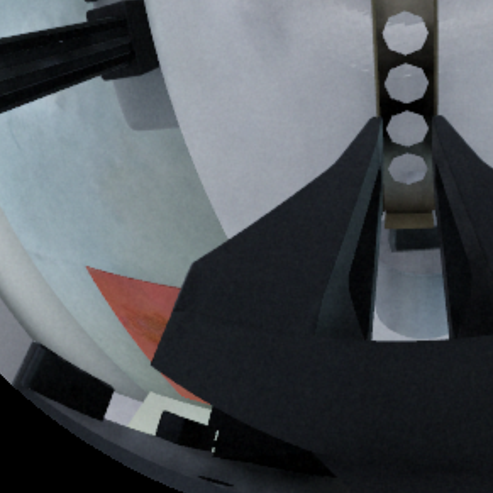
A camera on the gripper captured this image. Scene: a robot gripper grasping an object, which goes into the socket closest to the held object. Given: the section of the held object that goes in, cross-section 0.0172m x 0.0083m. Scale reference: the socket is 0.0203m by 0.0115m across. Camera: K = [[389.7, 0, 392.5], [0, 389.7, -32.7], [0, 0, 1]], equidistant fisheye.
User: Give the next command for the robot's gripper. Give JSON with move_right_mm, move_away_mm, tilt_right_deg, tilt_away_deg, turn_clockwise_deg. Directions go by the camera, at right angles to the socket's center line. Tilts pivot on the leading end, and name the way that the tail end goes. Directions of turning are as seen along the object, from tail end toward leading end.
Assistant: {"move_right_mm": 5.0, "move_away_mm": -2.9, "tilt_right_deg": -1, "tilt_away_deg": 7, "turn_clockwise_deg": -2}
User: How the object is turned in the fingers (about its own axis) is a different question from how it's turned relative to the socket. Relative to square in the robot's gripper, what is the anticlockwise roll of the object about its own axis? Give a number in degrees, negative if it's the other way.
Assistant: 0
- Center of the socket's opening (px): (424, 237)
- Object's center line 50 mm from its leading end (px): (406, 88)
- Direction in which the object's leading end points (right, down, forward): [0.03, 0.99, 0.13]
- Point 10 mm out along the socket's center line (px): (424, 215)
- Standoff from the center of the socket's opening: 5.7 mm
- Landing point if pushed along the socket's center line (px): (409, 233)
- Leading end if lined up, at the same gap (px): (424, 225)
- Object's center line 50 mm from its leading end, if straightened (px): (404, 80)
